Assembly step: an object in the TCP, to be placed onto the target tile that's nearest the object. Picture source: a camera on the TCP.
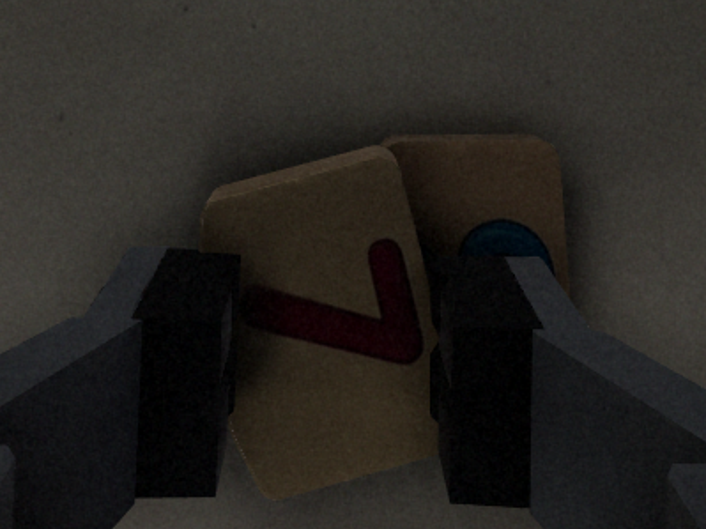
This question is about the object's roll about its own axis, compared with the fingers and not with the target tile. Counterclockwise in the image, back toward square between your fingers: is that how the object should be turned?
No
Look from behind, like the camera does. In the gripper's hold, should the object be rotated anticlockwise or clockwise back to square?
It should be rotated clockwise by 15.9 degrees.
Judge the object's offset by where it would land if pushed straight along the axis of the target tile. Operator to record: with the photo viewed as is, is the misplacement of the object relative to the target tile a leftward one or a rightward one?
Leftward
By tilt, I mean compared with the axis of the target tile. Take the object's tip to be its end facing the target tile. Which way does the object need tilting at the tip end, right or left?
Left
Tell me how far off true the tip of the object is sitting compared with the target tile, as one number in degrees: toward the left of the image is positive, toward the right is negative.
-2.4°
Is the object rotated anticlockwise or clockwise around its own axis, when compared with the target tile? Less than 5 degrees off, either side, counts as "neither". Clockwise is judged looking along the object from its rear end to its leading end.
Anticlockwise
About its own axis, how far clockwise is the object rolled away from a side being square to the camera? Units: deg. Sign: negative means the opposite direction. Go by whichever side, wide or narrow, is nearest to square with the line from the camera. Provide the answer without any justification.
-15.2
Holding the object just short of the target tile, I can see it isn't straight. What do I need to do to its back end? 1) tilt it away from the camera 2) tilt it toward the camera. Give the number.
2
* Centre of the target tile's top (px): (472, 272)
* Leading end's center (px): (323, 300)
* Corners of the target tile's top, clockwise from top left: (370, 141), (559, 138), (581, 414), (376, 419)
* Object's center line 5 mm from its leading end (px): (323, 321)
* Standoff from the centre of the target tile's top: 4.2 mm
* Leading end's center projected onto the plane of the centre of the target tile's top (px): (323, 286)
